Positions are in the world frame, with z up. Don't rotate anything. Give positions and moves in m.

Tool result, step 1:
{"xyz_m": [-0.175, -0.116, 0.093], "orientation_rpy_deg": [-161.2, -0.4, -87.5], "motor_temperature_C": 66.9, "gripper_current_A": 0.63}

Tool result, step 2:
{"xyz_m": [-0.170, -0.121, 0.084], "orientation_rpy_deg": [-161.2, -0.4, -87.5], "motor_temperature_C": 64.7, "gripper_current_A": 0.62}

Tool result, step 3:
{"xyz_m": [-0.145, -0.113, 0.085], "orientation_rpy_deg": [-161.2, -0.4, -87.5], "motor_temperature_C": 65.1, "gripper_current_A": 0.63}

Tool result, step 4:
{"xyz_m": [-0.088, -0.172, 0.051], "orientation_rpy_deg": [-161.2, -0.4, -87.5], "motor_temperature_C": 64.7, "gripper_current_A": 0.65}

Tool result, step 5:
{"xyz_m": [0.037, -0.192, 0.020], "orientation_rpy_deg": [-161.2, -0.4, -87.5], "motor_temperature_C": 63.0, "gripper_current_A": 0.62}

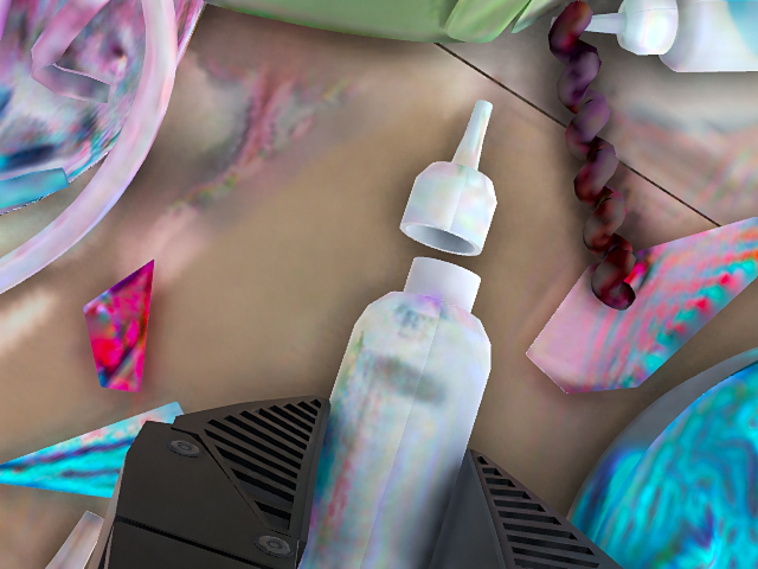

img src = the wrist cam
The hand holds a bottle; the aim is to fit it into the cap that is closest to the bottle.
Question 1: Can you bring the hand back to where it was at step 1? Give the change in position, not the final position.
[-0.212, 0.076, 0.073]
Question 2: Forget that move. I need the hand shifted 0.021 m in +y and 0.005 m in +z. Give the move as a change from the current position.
[0.000, 0.021, 0.005]
